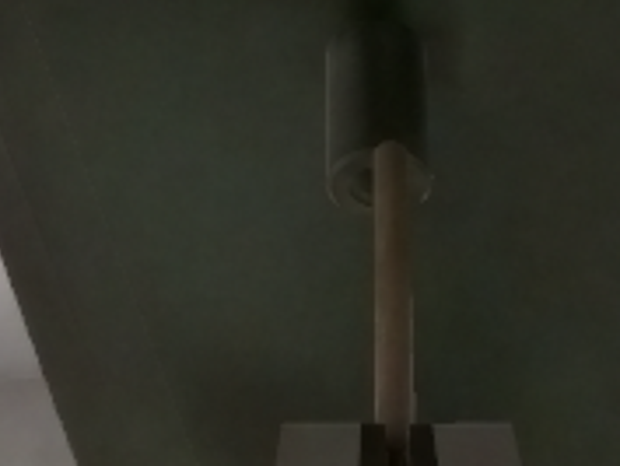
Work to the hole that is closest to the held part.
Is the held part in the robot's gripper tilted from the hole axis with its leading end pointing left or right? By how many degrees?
0°
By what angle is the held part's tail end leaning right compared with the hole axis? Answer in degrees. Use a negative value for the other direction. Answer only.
0
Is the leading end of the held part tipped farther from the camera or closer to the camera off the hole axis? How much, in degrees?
farther, 7°
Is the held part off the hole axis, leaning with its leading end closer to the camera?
no
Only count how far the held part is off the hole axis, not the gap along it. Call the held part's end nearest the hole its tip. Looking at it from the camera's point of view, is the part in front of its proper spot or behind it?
front
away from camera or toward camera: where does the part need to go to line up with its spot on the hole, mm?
away from camera, 5.5 mm
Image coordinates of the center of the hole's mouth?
(378, 187)
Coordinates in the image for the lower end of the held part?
(390, 152)
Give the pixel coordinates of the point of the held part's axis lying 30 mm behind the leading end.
(395, 459)
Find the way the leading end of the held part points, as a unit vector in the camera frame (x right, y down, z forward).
[0.00, -0.66, 0.75]
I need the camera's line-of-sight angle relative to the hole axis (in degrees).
48°
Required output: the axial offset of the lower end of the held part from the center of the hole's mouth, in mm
1.5 mm
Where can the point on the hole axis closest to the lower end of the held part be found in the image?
(379, 202)
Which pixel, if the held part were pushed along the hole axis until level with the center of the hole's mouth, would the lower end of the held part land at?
(390, 136)
